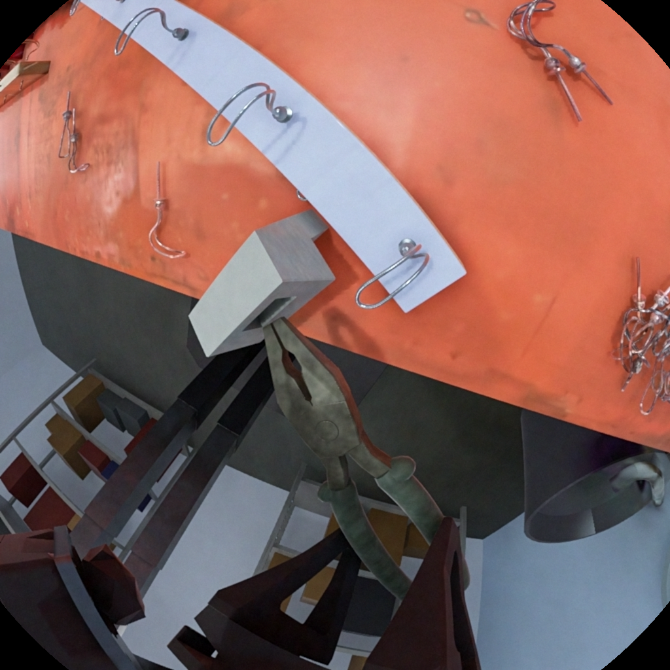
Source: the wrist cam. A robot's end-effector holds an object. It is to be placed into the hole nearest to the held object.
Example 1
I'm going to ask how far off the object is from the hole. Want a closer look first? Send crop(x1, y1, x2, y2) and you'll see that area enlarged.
crop(140, 190, 400, 450)
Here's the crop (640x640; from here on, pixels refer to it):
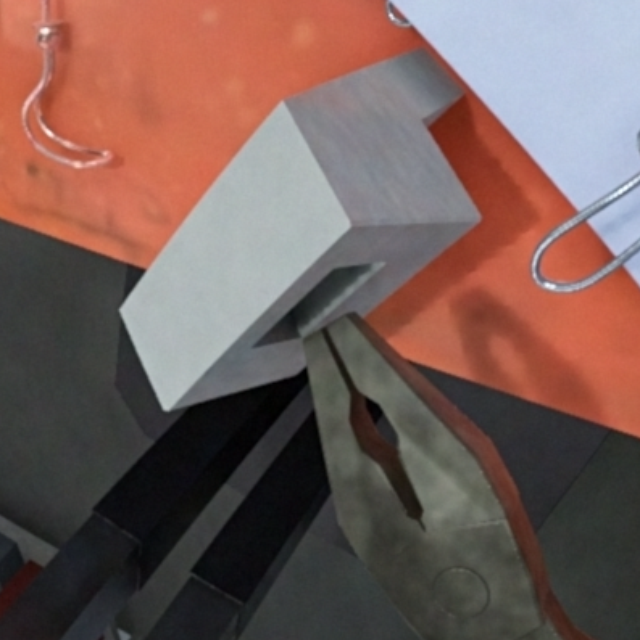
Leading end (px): (328, 324)
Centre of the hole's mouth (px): (316, 306)
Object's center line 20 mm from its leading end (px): (392, 443)
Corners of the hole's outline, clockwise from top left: (248, 349), (334, 267), (388, 261), (302, 337)
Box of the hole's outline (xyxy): [248, 261, 388, 349]
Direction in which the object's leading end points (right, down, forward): [-0.47, -0.88, -0.05]
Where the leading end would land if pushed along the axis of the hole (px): (318, 305)
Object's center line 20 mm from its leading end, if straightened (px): (393, 442)

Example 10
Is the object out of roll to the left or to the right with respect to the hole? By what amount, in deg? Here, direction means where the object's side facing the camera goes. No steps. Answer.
17 degrees right

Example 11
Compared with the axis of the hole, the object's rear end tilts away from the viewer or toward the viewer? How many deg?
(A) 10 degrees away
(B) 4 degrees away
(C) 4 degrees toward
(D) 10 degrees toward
A

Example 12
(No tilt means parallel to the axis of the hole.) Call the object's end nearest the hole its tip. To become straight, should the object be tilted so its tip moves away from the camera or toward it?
It should be tilted so its tip moves away from the camera.
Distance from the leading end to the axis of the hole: 0.3 mm
